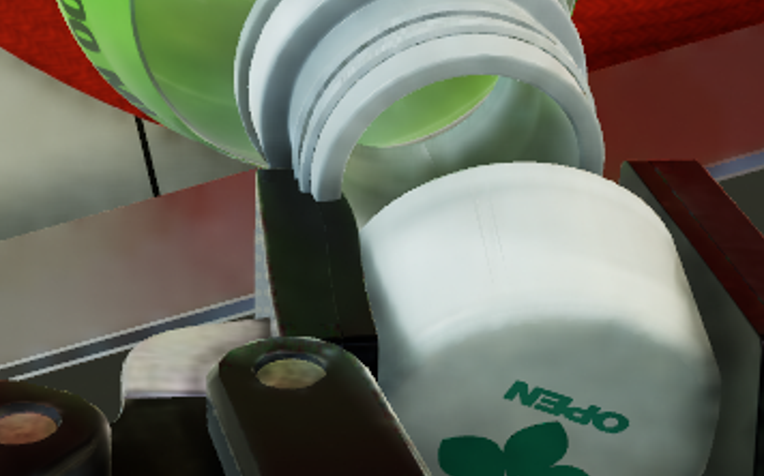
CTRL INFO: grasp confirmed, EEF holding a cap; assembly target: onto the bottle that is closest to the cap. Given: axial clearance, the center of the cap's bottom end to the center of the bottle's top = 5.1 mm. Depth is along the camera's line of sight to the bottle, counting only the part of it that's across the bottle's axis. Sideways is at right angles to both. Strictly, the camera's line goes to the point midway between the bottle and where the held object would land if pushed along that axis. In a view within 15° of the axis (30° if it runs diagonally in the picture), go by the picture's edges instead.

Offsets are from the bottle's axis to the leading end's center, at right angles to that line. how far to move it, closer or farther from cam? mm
closer, 8.2 mm
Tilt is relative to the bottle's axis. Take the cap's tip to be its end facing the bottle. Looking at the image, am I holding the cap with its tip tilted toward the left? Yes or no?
No
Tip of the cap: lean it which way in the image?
Left
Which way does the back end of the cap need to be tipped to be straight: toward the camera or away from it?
The back end needs to be tipped toward the camera.
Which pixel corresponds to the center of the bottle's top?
(462, 181)
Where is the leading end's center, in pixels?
(501, 288)
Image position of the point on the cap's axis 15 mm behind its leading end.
(533, 421)
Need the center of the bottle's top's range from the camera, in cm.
16.2 cm
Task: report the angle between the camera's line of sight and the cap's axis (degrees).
45°
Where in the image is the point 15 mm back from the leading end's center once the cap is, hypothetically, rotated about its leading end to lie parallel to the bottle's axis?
(556, 405)
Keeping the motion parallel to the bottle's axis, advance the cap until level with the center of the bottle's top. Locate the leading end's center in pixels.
(484, 253)
